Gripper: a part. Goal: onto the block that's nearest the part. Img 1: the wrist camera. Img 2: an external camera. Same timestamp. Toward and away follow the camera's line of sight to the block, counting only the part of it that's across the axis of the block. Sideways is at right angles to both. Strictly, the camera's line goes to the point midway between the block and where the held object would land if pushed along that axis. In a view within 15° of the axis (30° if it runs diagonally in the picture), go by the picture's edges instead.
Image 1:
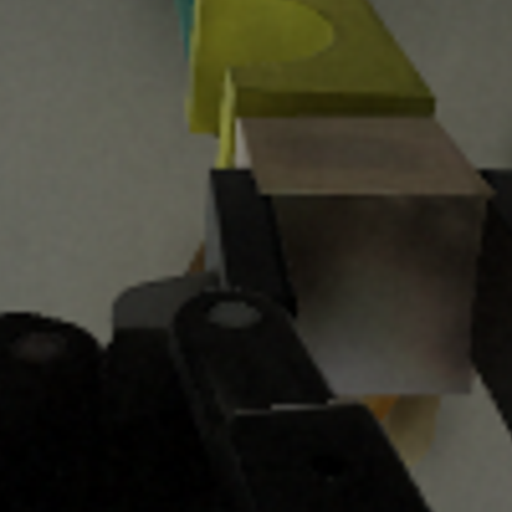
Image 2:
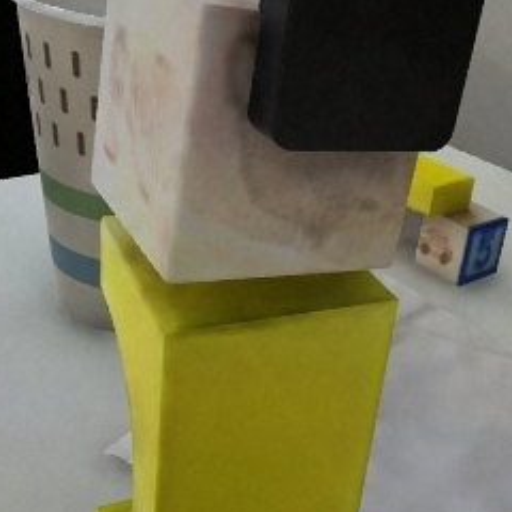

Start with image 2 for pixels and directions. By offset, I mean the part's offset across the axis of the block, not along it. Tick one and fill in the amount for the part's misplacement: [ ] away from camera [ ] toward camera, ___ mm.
Toward camera, 0.9 mm

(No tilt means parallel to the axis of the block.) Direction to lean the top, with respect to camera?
Toward the camera.

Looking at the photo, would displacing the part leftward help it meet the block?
No

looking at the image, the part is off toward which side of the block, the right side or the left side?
the left side

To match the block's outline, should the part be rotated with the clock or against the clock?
with

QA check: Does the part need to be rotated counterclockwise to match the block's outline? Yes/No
No

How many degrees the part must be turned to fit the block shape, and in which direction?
3° clockwise

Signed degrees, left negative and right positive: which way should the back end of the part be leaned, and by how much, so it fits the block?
-4°

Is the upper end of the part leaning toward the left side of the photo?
No
